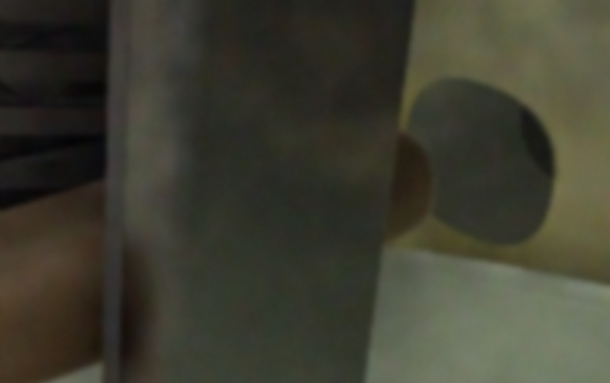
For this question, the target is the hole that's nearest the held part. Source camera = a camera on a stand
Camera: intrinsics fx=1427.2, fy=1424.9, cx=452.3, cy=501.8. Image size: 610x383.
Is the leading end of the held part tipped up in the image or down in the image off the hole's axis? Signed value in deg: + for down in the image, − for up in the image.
0

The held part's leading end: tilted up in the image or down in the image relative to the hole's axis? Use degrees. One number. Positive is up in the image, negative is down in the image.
0

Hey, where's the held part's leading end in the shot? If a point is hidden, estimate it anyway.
[396, 169]

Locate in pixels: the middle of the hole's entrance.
[477, 162]

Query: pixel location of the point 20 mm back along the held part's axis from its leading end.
[240, 220]

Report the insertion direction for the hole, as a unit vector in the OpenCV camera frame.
[0.62, -0.37, 0.70]

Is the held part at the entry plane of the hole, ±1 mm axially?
No

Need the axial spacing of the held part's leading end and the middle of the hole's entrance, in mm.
11

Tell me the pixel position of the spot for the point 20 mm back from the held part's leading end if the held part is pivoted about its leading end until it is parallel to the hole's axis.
[240, 218]

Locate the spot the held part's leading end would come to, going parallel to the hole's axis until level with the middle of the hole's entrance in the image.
[468, 146]
